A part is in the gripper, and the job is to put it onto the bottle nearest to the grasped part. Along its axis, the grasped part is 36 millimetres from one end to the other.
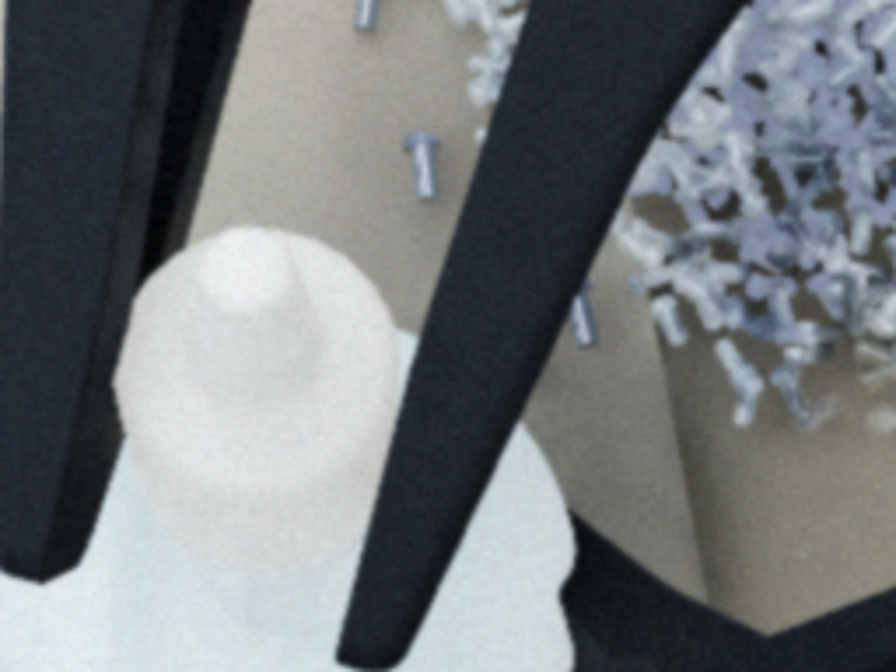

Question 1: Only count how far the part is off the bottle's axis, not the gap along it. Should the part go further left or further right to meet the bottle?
right

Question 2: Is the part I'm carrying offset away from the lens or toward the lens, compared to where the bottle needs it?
It's offset away from the lens.

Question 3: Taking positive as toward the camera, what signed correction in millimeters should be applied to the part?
+2.0 mm

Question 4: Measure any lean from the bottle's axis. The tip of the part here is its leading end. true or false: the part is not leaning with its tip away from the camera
false

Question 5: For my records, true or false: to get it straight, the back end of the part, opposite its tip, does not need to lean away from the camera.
False

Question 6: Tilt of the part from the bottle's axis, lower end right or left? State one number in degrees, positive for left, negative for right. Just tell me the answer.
0.2

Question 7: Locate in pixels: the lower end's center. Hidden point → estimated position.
[266, 440]

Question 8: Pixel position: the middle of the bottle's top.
[289, 485]

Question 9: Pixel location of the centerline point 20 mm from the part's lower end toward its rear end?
[264, 364]

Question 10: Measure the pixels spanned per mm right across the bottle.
15.2

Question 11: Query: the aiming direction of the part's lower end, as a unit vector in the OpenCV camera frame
[-0.08, 0.36, 0.93]

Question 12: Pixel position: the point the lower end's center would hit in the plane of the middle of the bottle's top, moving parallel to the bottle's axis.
[266, 456]

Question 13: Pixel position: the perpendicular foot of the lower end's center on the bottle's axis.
[289, 469]

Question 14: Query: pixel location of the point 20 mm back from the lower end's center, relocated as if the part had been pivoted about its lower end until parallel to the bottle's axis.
[262, 330]
